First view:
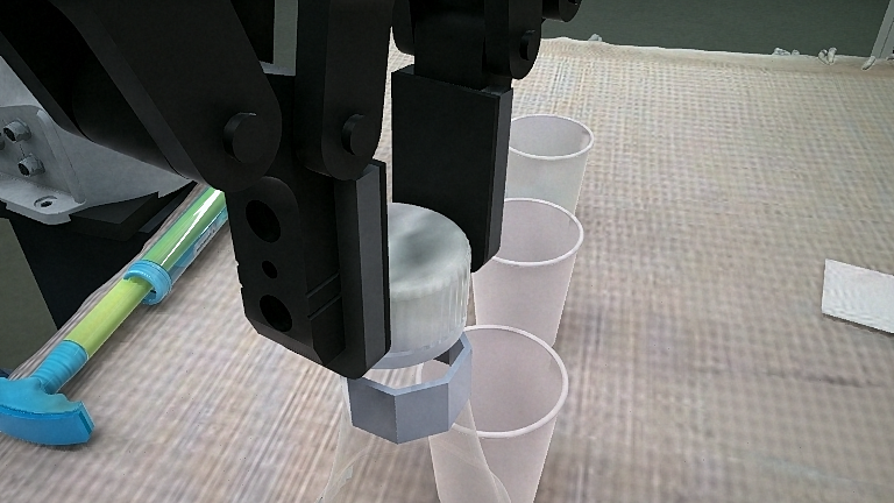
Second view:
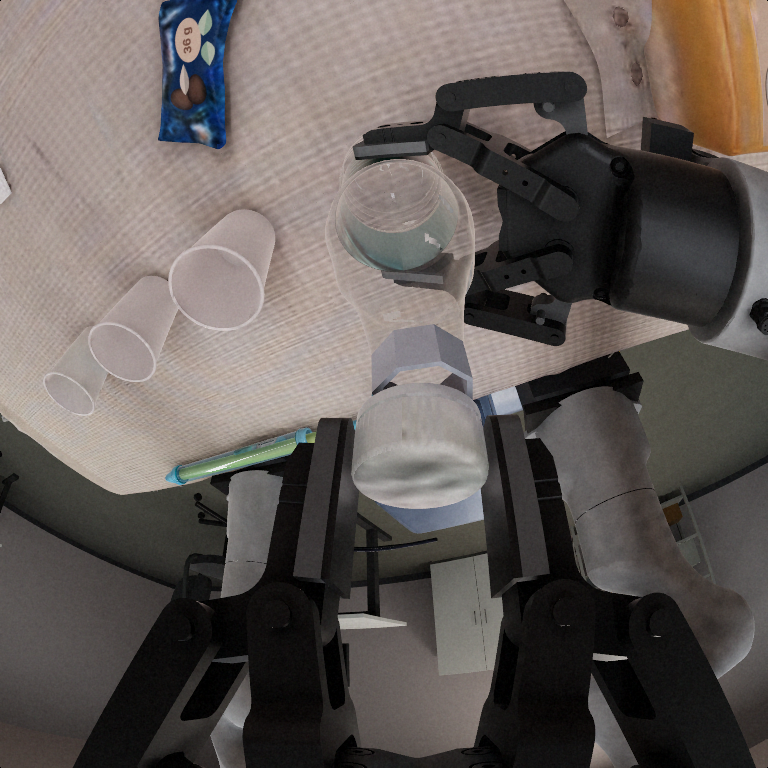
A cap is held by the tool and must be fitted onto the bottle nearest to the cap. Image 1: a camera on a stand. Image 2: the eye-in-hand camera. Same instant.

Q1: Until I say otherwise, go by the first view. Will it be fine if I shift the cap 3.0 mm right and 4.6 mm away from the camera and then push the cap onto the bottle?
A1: No. That move goes the wrong way. Tilt the cap's tail end 3° left and 3° towards the camera, pivoting on its leading end. Move the cap 3.0 mm right and 4.6 mm towards the camera. Then guide it straight on.
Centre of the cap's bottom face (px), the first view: (385, 314)
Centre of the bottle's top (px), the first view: (403, 344)
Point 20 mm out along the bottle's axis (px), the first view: (398, 261)
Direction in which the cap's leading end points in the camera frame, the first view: [-0.04, 0.84, 0.55]
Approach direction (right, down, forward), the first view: [0.00, 0.80, 0.59]
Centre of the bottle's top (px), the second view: (424, 399)
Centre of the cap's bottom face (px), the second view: (418, 424)
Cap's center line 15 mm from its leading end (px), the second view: (420, 476)
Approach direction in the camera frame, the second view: [-0.03, -0.74, 0.67]
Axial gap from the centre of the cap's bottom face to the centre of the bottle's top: 3.7 mm
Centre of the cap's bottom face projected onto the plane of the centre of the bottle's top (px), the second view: (417, 412)
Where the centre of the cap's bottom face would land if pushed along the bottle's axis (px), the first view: (386, 329)
